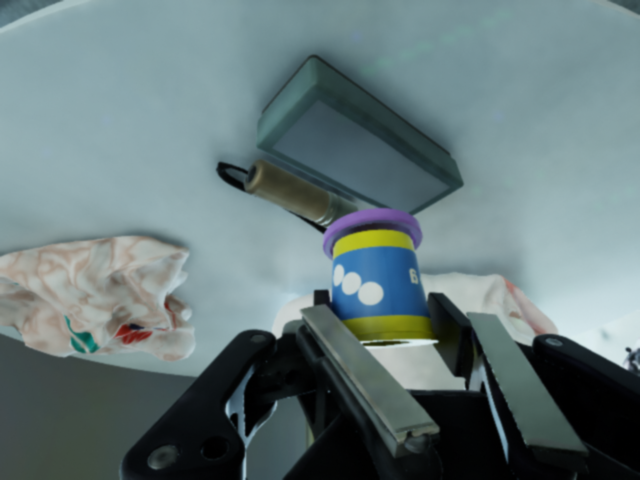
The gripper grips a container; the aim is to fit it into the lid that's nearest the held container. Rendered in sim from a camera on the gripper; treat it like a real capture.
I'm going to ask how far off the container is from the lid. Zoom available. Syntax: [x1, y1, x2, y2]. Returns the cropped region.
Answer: [270, 160, 480, 370]
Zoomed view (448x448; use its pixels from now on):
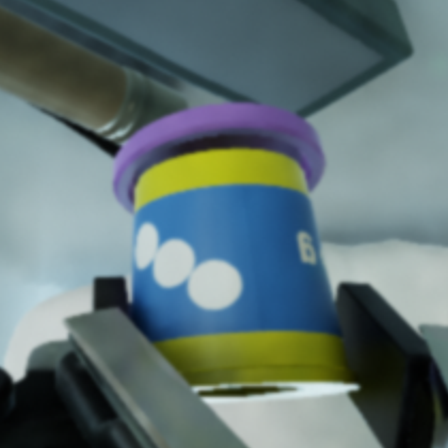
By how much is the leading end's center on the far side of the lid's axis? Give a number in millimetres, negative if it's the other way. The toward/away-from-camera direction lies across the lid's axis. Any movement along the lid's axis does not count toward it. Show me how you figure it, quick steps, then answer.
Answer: Leading end at x=217, y=179, lid at x=218, y=184
Gap along the axis ≈ 4.8 mm
Pushed straight in, it lands at x=215, y=161
Its miss has a component of 22.8 px toward the camera
Scale that way ≈ 2.12 px/mm
Offset = 22.8 / 2.12 = 10.8 mm
Answer: -10.8
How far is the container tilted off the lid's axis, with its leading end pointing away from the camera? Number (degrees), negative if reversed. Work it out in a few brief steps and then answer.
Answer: Leading end at x=217, y=179
30 mm back along its center line: x=230, y=311
If it were straight, that would be at x=234, y=304
The difference has a component of 8.5 px away from the camera
At about 1.66 px/mm, that's 8.5 / 1.66 = 5.1 mm
Its rear end leans asin(5.1 / 30) = 10° that way, so its leading end points toward the camera
Answer: -10
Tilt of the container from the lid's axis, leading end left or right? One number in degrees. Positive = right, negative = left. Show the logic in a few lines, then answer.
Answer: Leading end at x=217, y=179
30 mm back along its center line: x=230, y=311
If it were straight, that would be at x=234, y=304
The difference has a component of 4.8 px left
At about 4.8 px/mm, that's 4.8 / 4.8 = 1.0 mm
Its rear end leans asin(1.0 / 30) = 2° that way, so its leading end points right
Answer: 2
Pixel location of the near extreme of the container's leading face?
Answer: x=213, y=148
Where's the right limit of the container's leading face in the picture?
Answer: x=303, y=171
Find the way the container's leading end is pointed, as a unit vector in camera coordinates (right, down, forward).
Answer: [-0.03, -0.93, 0.36]
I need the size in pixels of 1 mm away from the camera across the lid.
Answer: 2.0
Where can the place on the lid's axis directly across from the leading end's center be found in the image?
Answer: x=220, y=201
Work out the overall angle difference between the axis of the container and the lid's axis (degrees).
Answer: 10°
